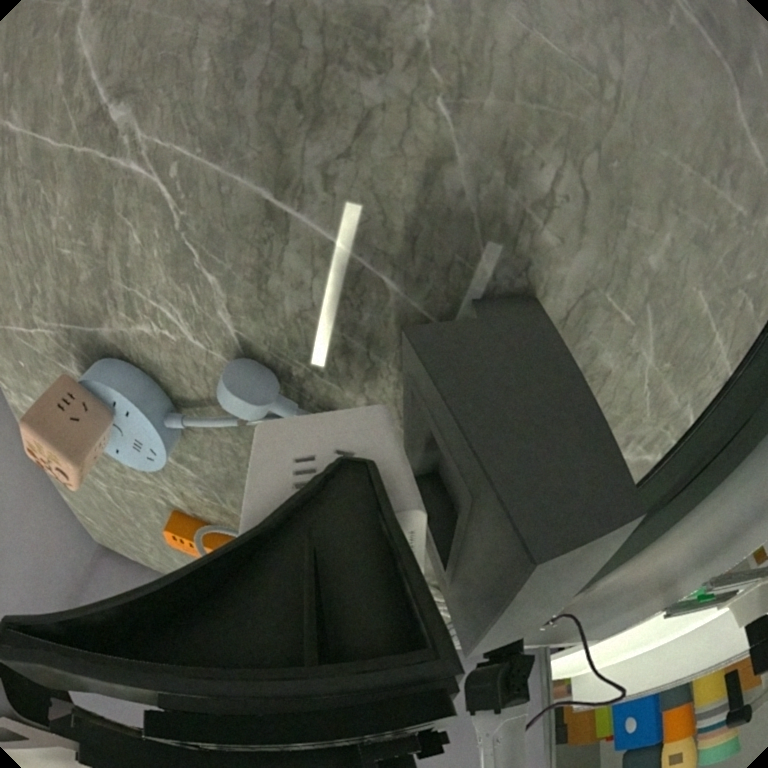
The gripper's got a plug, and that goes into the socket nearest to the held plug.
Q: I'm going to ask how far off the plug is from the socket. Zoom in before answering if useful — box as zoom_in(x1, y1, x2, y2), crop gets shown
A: zoom_in(200, 300, 590, 690)
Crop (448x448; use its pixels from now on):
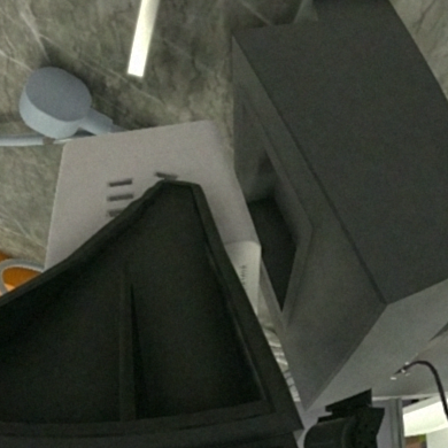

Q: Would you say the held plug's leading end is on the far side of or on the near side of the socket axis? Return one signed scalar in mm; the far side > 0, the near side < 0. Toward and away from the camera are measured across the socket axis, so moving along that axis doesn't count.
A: -6.5

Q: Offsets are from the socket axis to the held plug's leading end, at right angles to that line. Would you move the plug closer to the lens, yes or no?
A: No

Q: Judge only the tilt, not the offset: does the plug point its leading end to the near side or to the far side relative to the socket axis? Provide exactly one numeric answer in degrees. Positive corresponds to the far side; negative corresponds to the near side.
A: -1

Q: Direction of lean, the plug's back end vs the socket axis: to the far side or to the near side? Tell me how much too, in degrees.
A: Far side, 1 deg

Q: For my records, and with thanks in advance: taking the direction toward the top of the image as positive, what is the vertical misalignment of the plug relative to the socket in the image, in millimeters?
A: -3.8 mm

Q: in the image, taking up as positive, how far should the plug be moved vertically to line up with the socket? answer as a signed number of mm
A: +3.8 mm

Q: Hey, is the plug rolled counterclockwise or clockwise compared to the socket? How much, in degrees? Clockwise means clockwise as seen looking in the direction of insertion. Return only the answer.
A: Counterclockwise, 5 deg

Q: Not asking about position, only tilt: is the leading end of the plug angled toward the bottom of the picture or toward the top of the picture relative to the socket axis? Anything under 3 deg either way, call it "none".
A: none

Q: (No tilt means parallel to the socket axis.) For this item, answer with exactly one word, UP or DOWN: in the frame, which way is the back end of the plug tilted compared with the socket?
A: UP

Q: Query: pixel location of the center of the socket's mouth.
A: [263, 212]

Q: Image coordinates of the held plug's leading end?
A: [238, 228]

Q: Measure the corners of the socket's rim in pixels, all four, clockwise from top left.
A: [242, 102], [301, 225], [281, 313], [241, 204]

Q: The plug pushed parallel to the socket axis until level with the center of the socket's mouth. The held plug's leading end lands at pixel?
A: [270, 221]
